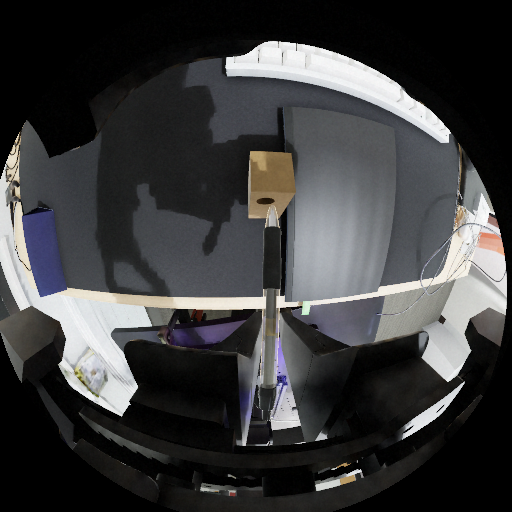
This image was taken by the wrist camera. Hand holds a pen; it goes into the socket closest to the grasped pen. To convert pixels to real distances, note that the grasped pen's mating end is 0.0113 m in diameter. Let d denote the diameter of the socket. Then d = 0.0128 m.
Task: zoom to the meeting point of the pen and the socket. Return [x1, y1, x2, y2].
[220, 170, 320, 270]
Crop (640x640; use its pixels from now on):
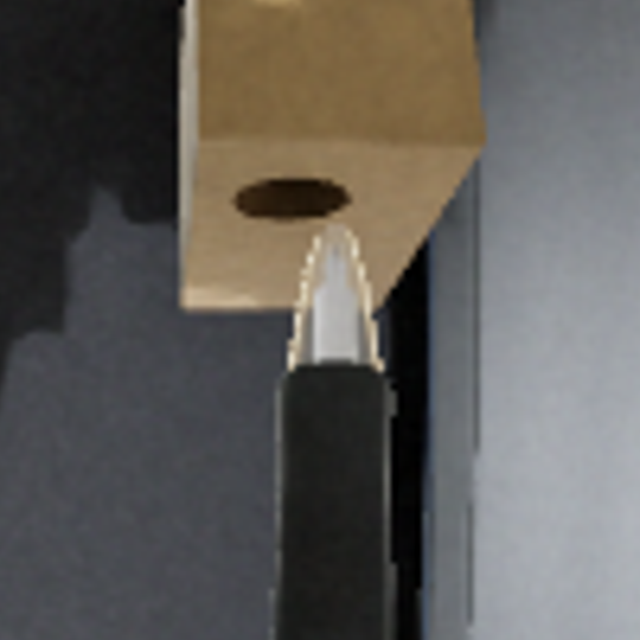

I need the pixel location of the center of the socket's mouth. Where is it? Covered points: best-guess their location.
(291, 200)

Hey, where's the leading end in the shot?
(334, 234)

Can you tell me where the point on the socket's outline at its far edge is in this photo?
(293, 221)

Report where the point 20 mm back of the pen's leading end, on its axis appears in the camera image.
(335, 408)

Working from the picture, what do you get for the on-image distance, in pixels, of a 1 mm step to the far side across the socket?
3.4

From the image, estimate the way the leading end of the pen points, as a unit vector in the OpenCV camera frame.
[0.03, -0.97, 0.25]

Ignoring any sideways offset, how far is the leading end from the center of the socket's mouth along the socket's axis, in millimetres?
5.1 mm

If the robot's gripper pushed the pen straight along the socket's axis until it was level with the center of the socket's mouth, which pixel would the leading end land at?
(332, 189)

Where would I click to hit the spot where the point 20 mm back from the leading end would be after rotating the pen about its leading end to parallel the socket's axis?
(343, 417)

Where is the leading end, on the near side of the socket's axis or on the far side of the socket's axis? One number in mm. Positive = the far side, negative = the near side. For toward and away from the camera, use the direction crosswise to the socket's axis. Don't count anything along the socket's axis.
-2.5

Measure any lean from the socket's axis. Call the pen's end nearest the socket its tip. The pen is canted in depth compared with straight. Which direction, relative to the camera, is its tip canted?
Away from the camera

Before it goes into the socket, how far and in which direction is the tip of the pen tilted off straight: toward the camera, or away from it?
10° away from the camera

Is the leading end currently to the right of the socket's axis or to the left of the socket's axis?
Right

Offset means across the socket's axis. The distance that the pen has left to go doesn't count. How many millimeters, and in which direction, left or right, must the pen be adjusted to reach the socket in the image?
4.5 mm, left

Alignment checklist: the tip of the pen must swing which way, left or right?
left

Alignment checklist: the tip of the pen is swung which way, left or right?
right
